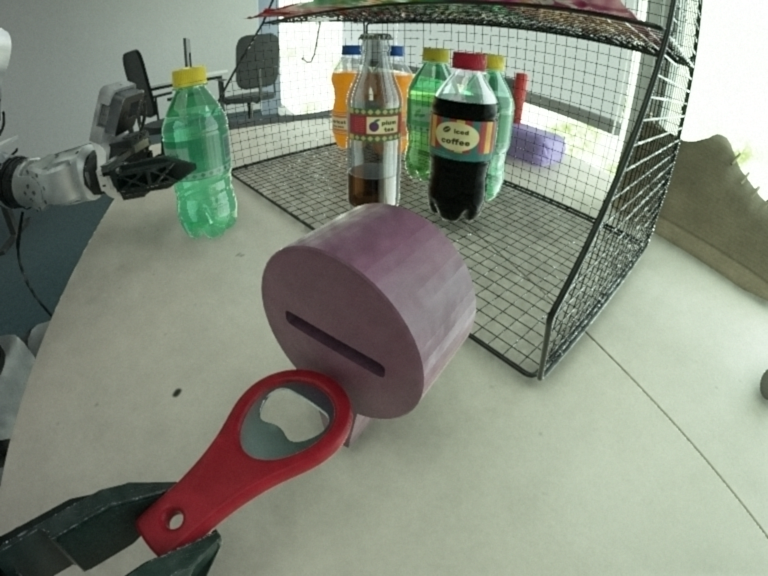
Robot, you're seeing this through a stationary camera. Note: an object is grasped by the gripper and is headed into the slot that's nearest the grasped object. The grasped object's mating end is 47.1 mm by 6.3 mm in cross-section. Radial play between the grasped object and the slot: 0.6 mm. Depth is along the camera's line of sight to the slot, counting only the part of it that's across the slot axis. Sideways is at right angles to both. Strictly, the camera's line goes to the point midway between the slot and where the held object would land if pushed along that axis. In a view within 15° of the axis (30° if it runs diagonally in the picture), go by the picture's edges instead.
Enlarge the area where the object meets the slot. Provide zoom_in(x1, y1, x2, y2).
zoom_in(70, 176, 470, 576)
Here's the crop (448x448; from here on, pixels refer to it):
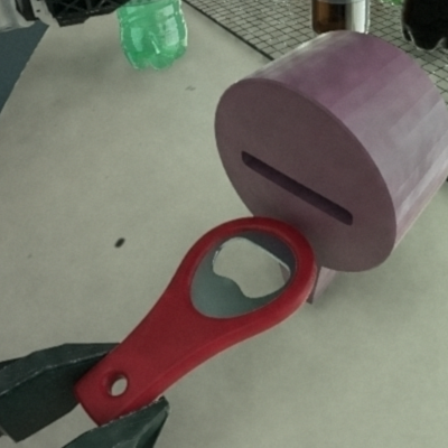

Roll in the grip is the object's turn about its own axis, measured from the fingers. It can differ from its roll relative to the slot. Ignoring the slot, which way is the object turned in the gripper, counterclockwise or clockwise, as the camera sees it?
It's turned counterclockwise in the gripper.

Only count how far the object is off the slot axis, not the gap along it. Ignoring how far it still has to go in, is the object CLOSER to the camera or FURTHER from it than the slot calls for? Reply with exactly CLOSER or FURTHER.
FURTHER

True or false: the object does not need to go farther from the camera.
True

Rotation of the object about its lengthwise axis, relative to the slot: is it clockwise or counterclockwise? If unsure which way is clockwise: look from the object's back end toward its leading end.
counterclockwise

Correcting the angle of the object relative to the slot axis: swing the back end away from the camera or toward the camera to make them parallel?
toward

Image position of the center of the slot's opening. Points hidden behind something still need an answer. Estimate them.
(292, 186)

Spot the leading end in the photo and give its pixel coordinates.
(291, 227)

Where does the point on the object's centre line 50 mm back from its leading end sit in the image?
(193, 320)

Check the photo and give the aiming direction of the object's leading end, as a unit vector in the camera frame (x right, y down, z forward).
[0.57, -0.49, 0.66]

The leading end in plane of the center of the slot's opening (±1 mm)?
yes

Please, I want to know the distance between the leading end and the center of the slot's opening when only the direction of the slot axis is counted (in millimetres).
0.8 mm

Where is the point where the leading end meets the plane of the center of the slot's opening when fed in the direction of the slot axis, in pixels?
(293, 226)
